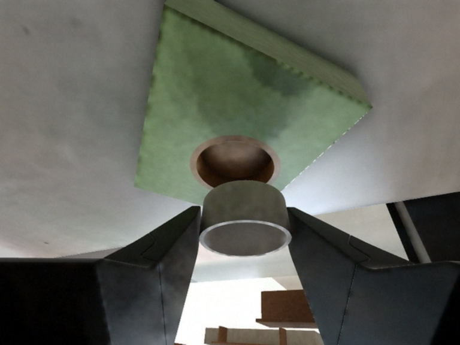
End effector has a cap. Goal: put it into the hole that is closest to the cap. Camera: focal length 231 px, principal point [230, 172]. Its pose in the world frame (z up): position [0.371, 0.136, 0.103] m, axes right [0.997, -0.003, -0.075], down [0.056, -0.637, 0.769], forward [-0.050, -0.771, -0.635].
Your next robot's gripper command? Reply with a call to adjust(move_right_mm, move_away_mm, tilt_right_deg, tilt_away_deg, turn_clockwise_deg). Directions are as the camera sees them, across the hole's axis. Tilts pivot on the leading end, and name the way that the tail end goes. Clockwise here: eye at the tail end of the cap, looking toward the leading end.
adjust(-5.4, 0.2, -3, -1, 0)
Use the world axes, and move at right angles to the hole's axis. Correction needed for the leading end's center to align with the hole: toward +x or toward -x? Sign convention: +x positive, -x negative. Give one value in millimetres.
-5.4
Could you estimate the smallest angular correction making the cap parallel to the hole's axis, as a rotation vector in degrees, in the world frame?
[-1, -3, 0]
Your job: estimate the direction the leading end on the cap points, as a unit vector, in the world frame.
[-0.06, 0.02, -1.00]
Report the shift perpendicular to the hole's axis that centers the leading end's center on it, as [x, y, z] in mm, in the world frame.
[-5.4, -0.1, 0.0]
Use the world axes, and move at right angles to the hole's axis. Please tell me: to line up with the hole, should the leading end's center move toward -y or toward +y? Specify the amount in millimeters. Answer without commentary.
-y, 0.1 mm
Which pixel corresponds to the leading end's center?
[244, 201]
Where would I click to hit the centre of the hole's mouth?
[235, 170]
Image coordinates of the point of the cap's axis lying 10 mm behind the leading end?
[244, 221]
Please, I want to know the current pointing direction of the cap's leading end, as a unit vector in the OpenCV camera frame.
[0.02, -0.78, 0.62]
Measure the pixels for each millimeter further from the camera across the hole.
1.2
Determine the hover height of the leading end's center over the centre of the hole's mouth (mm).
19.2 mm
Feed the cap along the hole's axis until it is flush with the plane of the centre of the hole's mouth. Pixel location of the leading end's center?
[245, 170]
